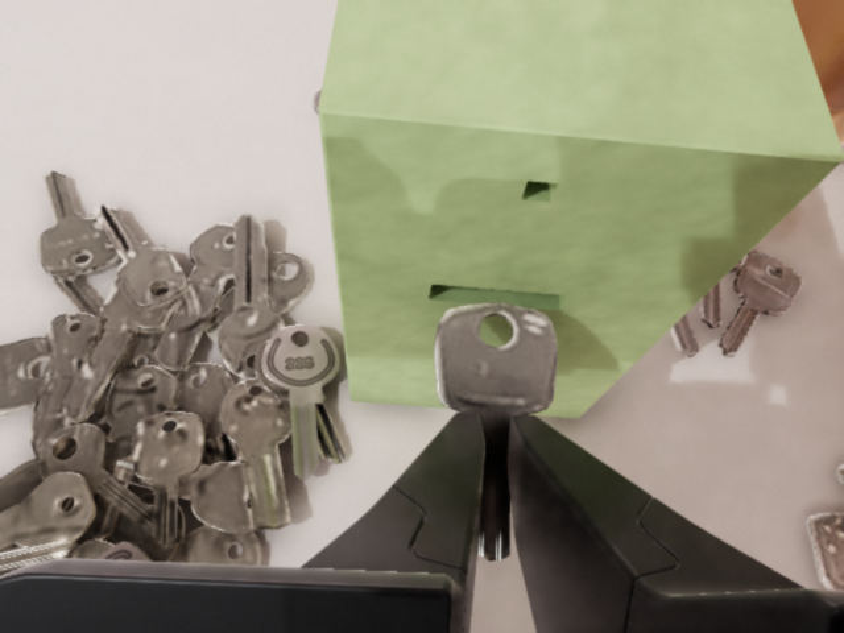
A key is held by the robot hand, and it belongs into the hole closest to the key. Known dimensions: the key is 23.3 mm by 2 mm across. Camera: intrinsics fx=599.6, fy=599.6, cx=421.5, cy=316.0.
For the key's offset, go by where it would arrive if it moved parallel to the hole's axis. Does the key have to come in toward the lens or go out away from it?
out
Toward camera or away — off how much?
4.4 mm toward the camera.
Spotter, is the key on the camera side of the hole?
Yes
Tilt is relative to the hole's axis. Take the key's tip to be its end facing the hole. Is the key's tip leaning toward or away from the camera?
It's leaning toward the camera.
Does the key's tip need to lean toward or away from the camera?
It needs to lean away from the camera.
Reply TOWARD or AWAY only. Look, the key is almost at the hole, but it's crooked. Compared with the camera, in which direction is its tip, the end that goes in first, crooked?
TOWARD
